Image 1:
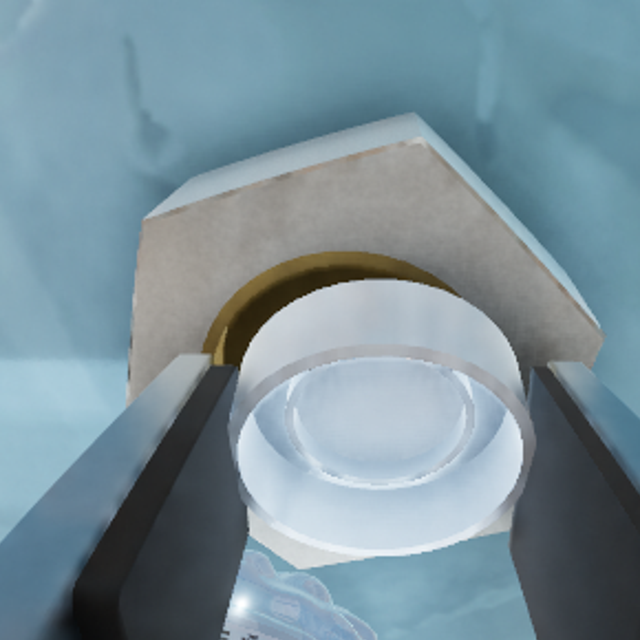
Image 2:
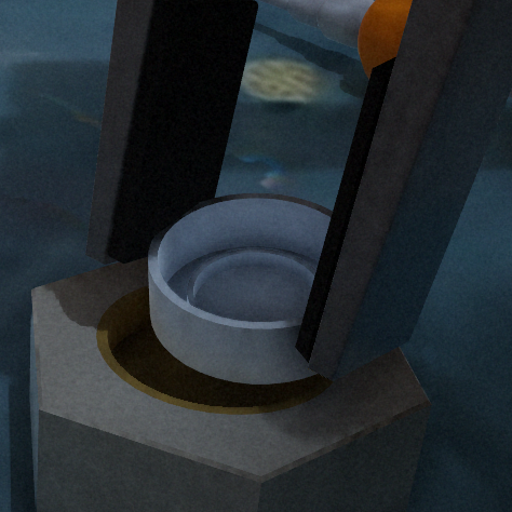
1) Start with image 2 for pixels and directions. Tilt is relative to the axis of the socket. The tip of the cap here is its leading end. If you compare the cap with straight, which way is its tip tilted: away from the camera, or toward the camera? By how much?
Away from the camera, 9.6 degrees

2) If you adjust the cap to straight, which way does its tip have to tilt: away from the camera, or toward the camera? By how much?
Toward the camera, 9.6 degrees

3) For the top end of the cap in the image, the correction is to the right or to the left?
right

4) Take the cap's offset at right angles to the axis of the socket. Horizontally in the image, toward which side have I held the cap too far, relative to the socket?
The right.
